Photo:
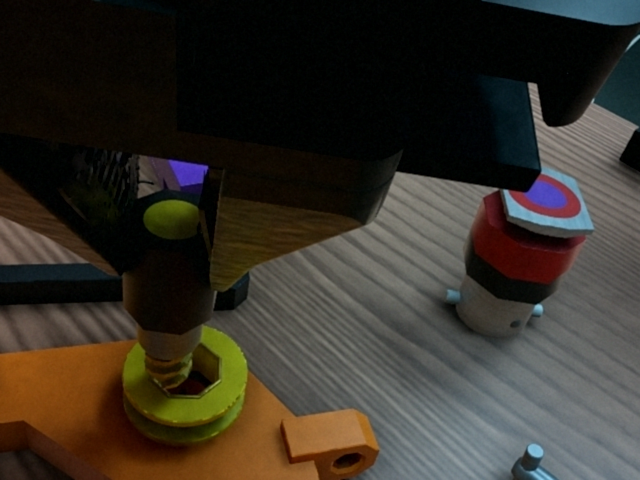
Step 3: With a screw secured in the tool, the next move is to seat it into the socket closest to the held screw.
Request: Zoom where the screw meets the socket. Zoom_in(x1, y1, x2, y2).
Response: zoom_in(20, 230, 250, 460)
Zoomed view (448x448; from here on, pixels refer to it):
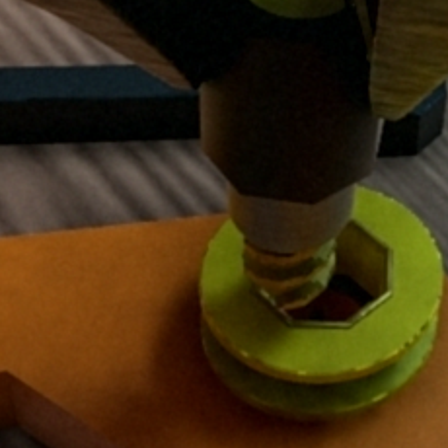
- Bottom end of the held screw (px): [288, 277]
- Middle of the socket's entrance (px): [323, 269]
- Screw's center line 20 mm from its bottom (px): [292, 180]
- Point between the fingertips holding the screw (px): [299, 56]
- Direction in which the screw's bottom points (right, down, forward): [-0.17, 0.74, 0.65]
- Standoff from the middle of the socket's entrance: 4.1 mm
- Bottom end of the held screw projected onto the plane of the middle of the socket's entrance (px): [287, 295]
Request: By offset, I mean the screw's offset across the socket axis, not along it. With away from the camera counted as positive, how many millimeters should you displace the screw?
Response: 4.5 mm
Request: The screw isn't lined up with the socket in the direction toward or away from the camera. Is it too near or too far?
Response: Too near
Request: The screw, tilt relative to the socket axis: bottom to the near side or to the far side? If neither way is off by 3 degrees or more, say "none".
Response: none
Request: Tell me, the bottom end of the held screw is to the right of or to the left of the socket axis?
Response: Left
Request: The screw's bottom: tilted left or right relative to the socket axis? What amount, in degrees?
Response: 0.8 degrees left
